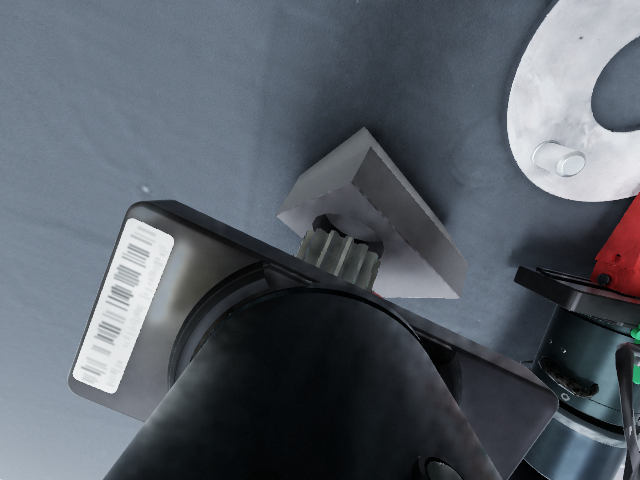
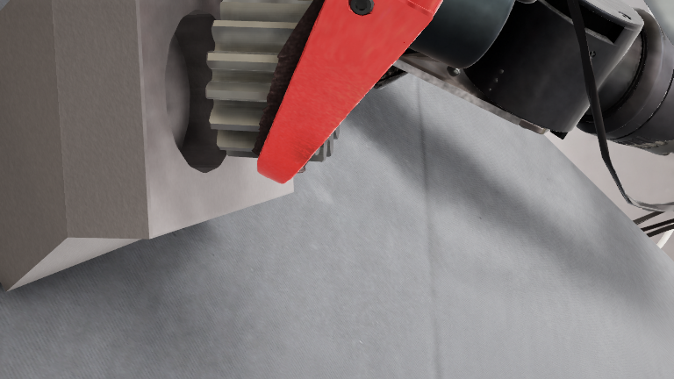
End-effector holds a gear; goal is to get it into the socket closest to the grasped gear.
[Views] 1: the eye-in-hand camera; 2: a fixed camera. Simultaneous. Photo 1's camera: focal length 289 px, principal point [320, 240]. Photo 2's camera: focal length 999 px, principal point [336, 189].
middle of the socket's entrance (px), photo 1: [347, 239]
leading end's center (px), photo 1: [342, 249]
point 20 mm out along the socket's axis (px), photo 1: [332, 269]
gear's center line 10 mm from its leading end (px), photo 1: [335, 266]
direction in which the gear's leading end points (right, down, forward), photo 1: [0.38, -0.85, 0.35]
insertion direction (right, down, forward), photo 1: [0.42, -0.78, 0.46]
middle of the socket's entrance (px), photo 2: [204, 91]
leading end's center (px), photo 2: [232, 74]
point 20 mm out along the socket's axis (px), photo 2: [274, 89]
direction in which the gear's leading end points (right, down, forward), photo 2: [-0.98, -0.06, 0.21]
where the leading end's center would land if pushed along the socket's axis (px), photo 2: [198, 76]
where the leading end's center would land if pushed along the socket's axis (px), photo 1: [348, 235]

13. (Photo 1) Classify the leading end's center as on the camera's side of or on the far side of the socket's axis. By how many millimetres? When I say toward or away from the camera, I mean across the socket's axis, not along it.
camera's side, 5.0 mm

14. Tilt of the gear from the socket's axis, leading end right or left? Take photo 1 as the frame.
left

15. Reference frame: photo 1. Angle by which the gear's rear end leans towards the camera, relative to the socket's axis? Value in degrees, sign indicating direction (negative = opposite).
-7

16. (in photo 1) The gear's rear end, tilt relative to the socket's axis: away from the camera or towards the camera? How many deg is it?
away, 7 degrees

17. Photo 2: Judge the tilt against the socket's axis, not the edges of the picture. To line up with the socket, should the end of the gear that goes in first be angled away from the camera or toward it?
away
